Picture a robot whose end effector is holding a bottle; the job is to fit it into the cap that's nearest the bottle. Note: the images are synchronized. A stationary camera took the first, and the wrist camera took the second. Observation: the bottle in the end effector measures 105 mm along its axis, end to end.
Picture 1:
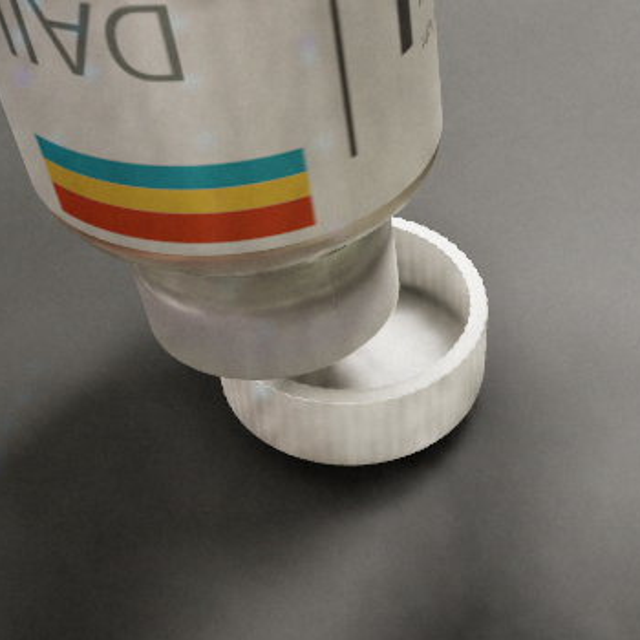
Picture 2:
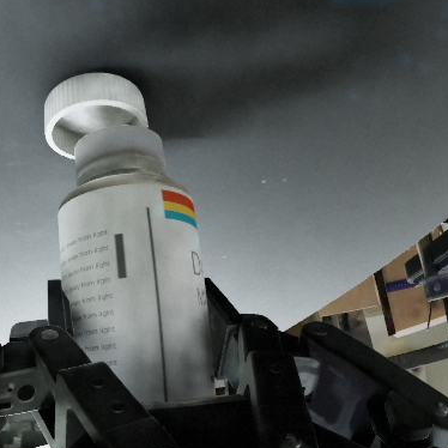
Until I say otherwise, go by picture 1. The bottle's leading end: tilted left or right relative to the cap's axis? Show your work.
Leading end at (274, 292)
30 mm back along its center line: (234, 104)
If it were straight, that would be at (251, 112)
The difference has a component of 16.6 px left
At about 8.45 px/mm, that's 16.6 / 8.45 = 2.0 mm
Its tail end leans asin(2.0 / 30) = 4° that way, so its leading end points right
Answer: Right
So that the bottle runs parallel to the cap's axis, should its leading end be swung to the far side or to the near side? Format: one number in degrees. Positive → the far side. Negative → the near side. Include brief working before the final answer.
If it were straight, the bottle would be seen about 47° from end-on
It's seen about 50° from end-on
Its tail end leans 50 - 47 = 3° to the far side, so its leading end points to the near side
Answer: 3
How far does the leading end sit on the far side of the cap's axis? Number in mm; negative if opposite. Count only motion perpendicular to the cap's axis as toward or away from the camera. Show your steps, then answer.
Picture 1: leading end at (274, 292), cap at (350, 300)
Picture 2: leading end at (118, 148), cap at (96, 133)
Let g be the gap along the axis, d the offset away from picture 1's camera, and s the offset to the right in picture 1
s ≈ -10.4 mm
In picture 1 it looks 1.5 mm out along the axis: 0.72 g + 0.69 d + 0.03 s = 1.5
In picture 2 it looks 7.8 mm across the axis (right is positive): -0.71 d - 0.7 s = 7.8
Solving: g = 3.2 mm, d = -0.7 mm
Answer: -0.7
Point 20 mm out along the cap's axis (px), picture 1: (343, 189)
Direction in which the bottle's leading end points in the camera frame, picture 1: [-0.01, 0.67, 0.74]
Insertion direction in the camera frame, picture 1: [-0.08, 0.64, 0.77]
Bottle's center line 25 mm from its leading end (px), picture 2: (125, 207)
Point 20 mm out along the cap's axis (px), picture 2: (101, 178)
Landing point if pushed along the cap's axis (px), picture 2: (117, 142)
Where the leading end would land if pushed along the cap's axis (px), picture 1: (277, 309)
